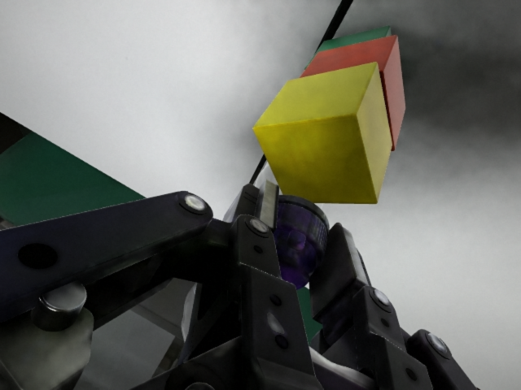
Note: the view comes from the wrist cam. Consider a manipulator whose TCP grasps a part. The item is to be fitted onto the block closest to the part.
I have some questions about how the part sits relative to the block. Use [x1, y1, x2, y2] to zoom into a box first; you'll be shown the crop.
[200, 60, 470, 330]
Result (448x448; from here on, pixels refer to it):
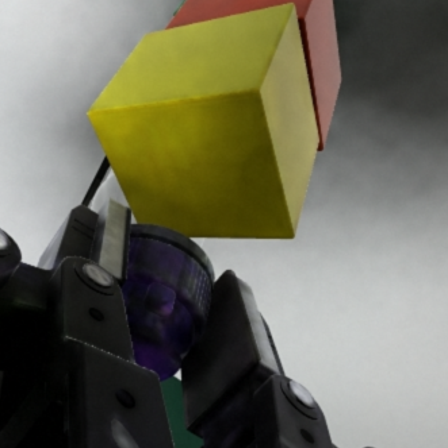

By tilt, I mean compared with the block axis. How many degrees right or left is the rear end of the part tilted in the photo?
6.4° right.

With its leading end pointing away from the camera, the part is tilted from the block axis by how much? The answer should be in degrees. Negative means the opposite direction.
6.7

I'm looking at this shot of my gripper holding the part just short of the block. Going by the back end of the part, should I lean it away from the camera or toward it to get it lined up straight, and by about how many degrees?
Away from the camera, 6.7°

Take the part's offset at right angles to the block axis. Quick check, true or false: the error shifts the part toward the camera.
False

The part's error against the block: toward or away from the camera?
Away

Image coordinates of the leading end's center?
(152, 269)

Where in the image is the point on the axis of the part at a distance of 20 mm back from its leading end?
(134, 329)

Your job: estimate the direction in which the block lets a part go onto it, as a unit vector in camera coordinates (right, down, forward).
[0.40, -0.68, 0.62]

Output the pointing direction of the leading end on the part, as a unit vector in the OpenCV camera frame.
[0.27, -0.65, 0.71]

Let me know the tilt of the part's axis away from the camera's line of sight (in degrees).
47.3 deg

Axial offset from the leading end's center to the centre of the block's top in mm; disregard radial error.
30.7 mm

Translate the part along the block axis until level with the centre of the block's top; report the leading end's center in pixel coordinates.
(187, 192)
